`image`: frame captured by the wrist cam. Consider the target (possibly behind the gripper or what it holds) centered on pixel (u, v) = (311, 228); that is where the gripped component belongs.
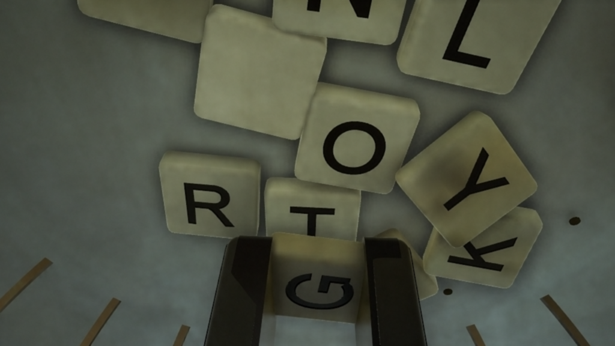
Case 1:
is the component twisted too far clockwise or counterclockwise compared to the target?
clockwise

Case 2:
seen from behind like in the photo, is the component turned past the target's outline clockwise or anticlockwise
clockwise

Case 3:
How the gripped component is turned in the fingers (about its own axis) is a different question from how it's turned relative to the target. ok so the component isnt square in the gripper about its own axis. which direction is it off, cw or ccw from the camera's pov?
cw

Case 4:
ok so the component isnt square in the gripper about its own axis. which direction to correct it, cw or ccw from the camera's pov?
ccw

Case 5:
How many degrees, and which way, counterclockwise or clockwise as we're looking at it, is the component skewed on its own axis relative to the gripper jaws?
7 degrees clockwise

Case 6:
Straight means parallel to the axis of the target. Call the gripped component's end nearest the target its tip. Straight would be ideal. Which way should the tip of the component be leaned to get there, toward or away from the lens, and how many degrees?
Away from the lens, 4°

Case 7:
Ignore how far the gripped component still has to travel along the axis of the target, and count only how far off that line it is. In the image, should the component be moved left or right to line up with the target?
Left

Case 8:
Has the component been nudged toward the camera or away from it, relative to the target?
Toward it

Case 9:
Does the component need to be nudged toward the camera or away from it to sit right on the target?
Away from it

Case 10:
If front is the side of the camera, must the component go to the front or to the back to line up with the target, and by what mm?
To the back, 2 mm.
